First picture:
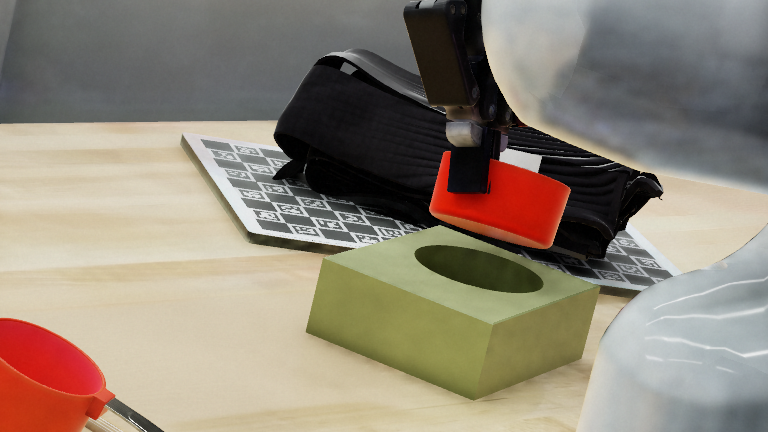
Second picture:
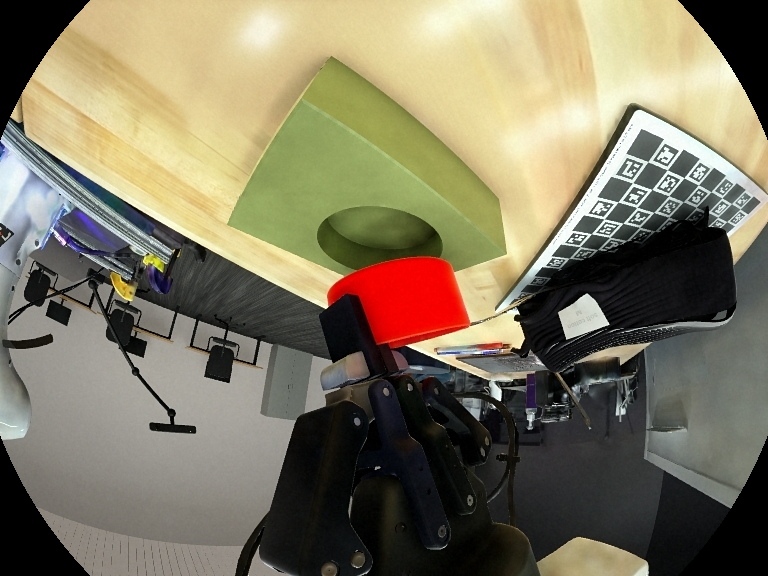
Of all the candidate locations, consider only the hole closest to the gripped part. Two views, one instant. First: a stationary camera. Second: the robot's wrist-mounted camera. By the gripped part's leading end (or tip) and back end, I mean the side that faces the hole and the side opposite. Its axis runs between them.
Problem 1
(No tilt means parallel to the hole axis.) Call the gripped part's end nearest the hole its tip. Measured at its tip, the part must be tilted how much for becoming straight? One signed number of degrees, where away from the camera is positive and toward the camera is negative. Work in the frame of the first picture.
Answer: +20°

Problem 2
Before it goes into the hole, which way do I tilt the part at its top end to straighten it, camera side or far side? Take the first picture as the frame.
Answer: Camera side

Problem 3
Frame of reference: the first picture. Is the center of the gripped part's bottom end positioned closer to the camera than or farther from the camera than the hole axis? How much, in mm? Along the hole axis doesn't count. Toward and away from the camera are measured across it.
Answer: 8.3 mm farther

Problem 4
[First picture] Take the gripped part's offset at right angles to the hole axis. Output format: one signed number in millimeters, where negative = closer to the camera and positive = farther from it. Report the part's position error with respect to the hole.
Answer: 8.3
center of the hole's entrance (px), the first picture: (479, 268)
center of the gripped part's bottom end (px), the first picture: (489, 231)
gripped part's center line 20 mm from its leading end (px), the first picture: (499, 196)
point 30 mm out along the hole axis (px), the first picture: (491, 217)
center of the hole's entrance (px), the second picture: (379, 246)
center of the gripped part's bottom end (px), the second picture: (389, 281)
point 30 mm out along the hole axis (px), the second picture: (372, 294)
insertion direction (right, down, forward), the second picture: [0.10, -0.91, 0.40]
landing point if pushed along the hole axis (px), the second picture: (392, 250)
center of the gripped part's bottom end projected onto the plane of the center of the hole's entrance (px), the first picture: (480, 264)
